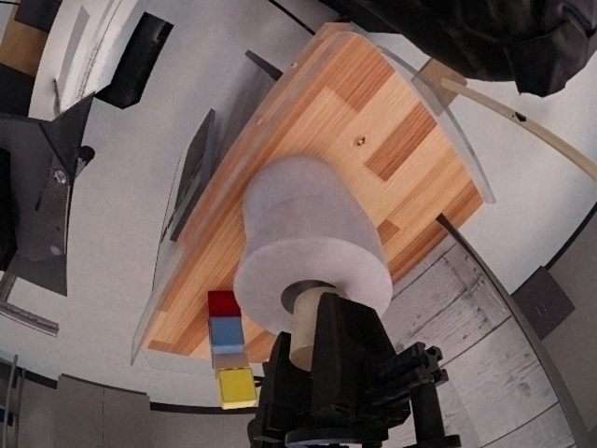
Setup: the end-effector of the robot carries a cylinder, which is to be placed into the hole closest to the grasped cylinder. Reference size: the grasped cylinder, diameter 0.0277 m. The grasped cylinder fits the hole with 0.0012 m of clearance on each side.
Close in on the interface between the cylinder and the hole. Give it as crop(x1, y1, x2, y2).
crop(250, 220, 410, 380)
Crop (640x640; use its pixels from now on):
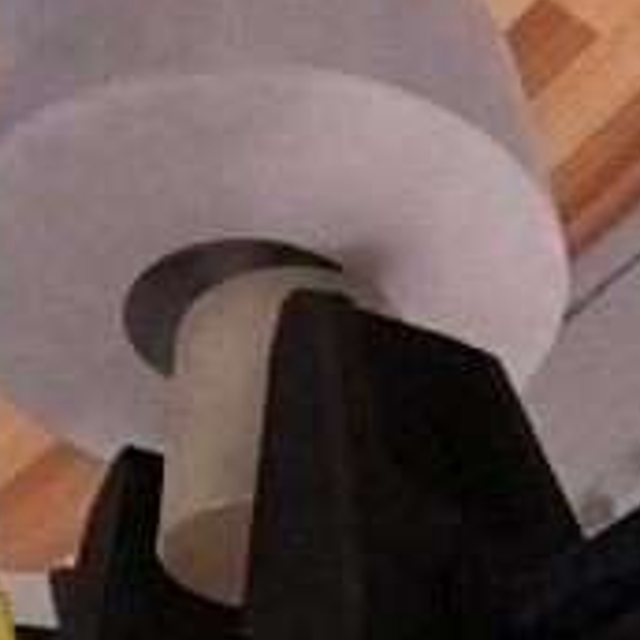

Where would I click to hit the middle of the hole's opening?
x=247, y=326

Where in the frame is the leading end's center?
x=292, y=341

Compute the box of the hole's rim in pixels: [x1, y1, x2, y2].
[122, 238, 374, 399]

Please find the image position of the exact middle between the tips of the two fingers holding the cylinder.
x=281, y=411

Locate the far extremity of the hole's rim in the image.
x=247, y=399

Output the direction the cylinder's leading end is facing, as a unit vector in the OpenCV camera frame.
[0.06, -0.55, 0.83]

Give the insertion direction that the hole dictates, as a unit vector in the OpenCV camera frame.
[0.07, -0.55, 0.83]

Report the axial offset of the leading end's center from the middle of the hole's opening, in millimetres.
1 mm

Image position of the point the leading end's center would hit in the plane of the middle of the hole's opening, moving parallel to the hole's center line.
x=292, y=337

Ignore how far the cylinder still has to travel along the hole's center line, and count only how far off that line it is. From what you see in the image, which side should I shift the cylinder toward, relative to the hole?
The left

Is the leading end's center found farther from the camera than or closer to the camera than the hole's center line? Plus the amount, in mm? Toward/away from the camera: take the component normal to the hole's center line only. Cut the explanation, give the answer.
Farther, 2 mm

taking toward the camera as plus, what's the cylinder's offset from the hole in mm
-2 mm
